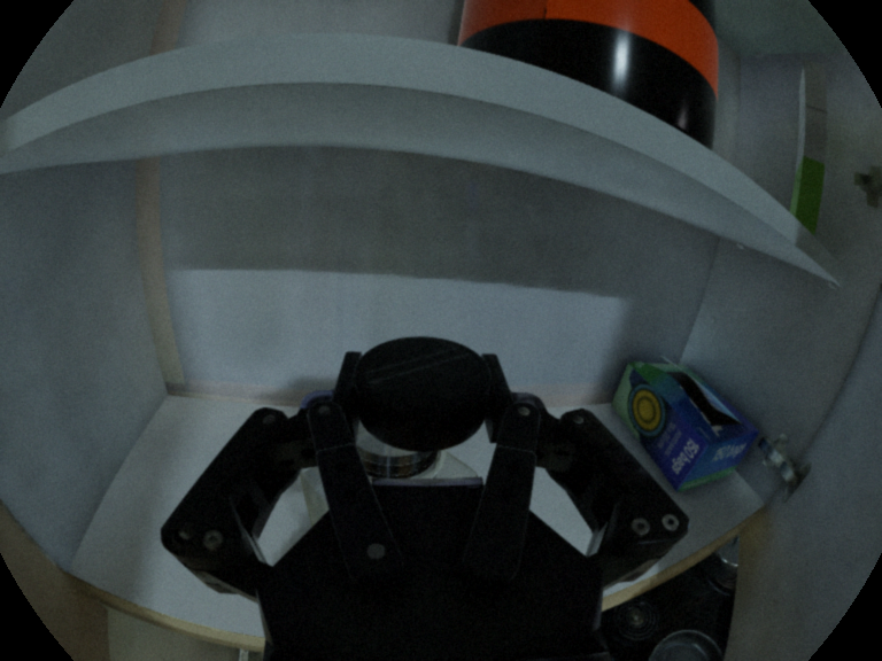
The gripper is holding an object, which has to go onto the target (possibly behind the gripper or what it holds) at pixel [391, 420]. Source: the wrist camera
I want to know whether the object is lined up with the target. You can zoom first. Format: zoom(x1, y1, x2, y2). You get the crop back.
zoom(280, 290, 550, 560)
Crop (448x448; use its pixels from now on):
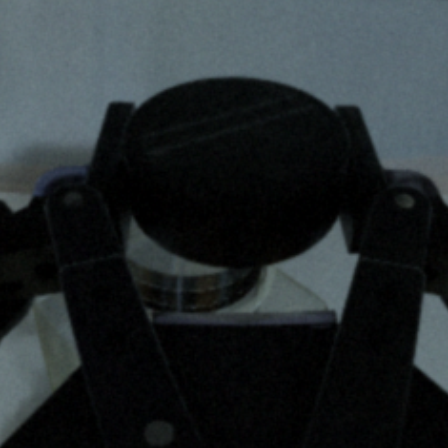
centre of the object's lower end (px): (234, 191)
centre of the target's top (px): (184, 216)
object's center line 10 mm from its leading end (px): (235, 160)
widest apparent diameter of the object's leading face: 213 px
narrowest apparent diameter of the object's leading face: 137 px
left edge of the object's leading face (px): (130, 186)
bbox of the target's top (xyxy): [96, 166, 271, 279]
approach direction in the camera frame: [-0.13, 0.90, 0.41]
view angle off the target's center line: 50°
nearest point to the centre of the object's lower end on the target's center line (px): (186, 175)
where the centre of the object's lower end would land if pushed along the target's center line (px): (229, 232)

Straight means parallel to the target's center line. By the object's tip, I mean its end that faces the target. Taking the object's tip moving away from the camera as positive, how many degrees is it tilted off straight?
3°

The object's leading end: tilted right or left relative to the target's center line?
right

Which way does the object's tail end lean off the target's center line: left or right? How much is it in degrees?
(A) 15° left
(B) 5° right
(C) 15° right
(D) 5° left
D

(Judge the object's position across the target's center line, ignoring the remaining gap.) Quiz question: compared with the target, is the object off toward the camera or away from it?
Toward it

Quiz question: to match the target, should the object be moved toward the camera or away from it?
Away from it
